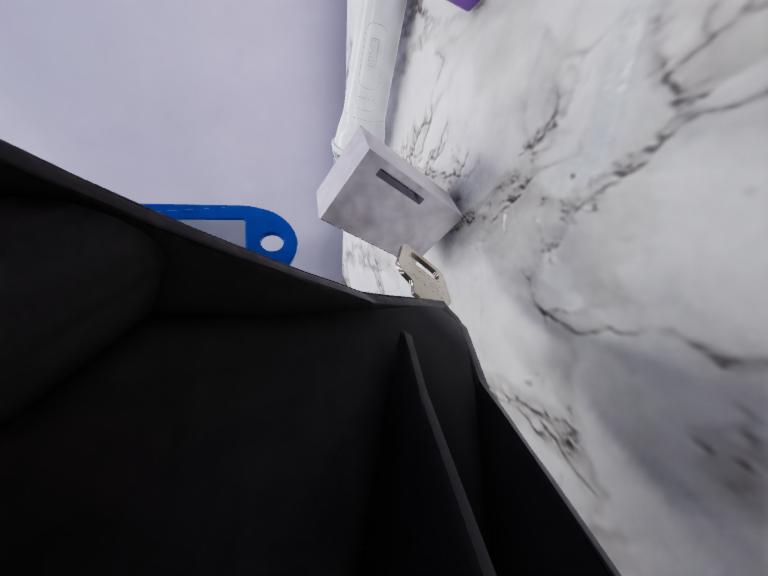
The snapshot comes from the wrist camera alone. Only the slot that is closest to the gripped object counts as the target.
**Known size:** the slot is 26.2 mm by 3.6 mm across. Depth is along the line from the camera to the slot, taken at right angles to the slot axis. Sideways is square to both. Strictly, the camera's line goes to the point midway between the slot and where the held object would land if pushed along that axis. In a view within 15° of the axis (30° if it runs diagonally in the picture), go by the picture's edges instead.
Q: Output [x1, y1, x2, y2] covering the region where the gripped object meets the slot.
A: [310, 110, 510, 310]
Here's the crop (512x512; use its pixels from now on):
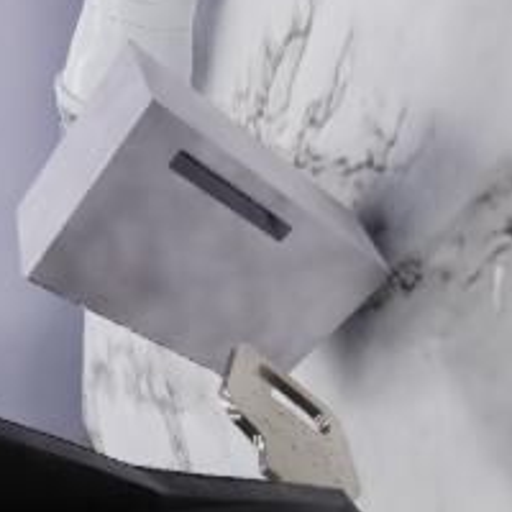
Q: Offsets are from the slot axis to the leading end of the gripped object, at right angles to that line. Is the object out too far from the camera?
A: Yes
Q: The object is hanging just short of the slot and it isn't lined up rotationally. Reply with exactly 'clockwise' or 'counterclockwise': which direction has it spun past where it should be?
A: clockwise
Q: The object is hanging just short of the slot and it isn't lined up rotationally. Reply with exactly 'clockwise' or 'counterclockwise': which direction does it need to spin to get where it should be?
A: counterclockwise
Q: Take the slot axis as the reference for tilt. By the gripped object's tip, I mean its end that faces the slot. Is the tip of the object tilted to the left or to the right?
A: The tip is tilted to the right.
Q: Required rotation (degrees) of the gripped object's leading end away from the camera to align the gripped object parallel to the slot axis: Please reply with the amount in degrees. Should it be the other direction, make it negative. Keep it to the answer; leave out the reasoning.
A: -16
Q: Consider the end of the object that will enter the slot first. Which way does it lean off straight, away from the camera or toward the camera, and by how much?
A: Away from the camera, 16°
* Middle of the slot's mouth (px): (233, 198)
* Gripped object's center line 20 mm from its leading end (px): (294, 463)
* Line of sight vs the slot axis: 33 deg
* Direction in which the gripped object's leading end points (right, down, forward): [0.06, -0.61, 0.79]
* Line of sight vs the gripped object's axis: 32 deg
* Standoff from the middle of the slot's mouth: 33 mm
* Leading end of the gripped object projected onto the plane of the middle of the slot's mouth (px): (235, 259)
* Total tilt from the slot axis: 18 deg
